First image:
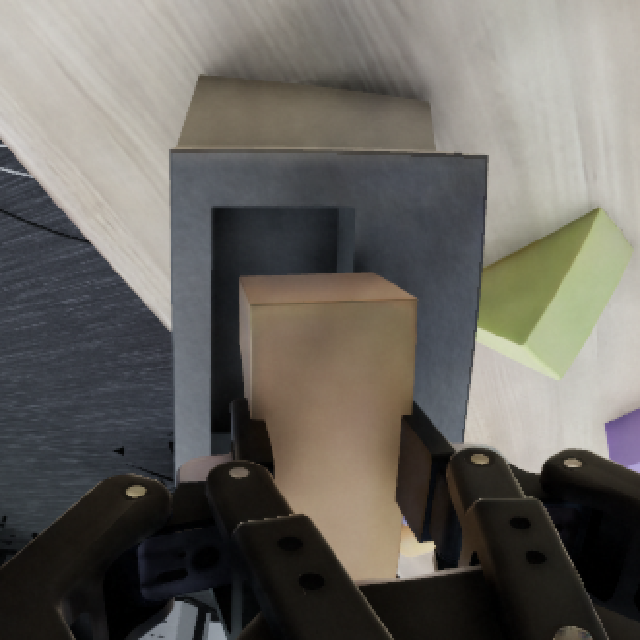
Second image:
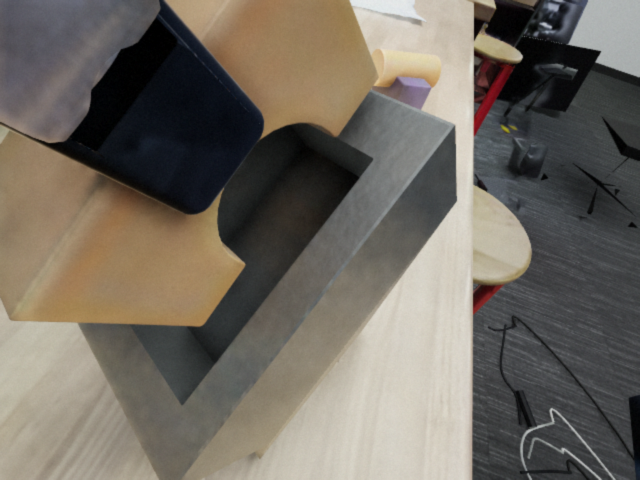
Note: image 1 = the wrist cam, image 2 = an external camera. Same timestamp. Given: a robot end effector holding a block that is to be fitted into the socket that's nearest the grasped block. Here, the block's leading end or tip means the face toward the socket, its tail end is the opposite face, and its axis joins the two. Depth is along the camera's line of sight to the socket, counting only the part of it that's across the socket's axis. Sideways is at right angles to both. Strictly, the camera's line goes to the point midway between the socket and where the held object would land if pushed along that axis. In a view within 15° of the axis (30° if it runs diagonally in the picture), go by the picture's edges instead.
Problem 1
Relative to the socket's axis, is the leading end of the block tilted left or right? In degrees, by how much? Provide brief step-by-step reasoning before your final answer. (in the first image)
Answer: Leading end at (305, 404)
30 mm back along its center line: (324, 447)
If it were straight, that would be at (321, 451)
The difference has a component of 4.0 px right
At about 4.14 px/mm, that's 4.0 / 4.14 = 1.0 mm
Its tail end leans asin(1.0 / 30) = 2° that way, so its leading end points left
Answer: 2 degrees left
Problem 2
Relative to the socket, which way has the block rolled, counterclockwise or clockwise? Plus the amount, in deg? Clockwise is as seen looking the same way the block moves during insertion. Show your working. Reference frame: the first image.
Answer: Across its leading end, its midline runs from (239, 407) to (369, 400)
Matched to the socket, that would run from (239, 405) to (368, 402)
So it's rolled about 1° counterclockwise
Answer: 1 degree counterclockwise
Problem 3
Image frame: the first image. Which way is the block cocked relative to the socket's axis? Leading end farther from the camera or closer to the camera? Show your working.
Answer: Leading end at (305, 404)
30 mm back along its center line: (324, 447)
If it were straight, that would be at (321, 451)
The difference has a component of 3.5 px closer to the camera
At about 3.58 px/mm, that's 3.5 / 3.58 = 1.0 mm
Its tail end leans asin(1.0 / 30) = 2° that way, so its leading end points farther from the camera
Answer: Farther
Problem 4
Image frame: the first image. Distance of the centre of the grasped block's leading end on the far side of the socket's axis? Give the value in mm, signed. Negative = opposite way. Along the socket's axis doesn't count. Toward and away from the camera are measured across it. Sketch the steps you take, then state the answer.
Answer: The first image: leading end at (305, 404), socket at (281, 343)
The second image: leading end at (245, 172), socket at (232, 239)
Let g be the gap along the axis, d the offset away from the first image's camera, and s the offset to the right in the first image
s ≈ 0.7 mm
In the first image it looks 18.6 mm out along the axis: 0.32 g + 0.95 d - 0.01 s = 18.6
In the second image it looks 4.9 mm out along the axis: 0.66 g + 0.08 d + 0.75 s = 4.9
Solving: g = 4.4 mm, d = 18.1 mm
Answer: 18.1
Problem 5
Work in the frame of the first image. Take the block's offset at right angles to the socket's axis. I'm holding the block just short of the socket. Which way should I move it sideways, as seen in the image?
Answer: Left.
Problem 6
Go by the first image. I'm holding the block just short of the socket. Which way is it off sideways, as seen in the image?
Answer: Right.
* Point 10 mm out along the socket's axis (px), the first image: (285, 355)
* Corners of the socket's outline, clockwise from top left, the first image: (210, 205), (355, 206), (341, 463), (210, 466)
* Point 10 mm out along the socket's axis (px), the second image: (207, 228)
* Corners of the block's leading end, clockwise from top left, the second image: (281, 42), (380, 76), (203, 328), (138, 248)
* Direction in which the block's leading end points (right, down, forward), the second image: [0.42, 0.26, 0.87]
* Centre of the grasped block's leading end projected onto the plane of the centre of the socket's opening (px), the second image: (254, 179)
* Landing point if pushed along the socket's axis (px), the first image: (303, 398)
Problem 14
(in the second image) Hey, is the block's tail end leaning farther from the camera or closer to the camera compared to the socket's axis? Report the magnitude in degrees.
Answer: 1 degree farther
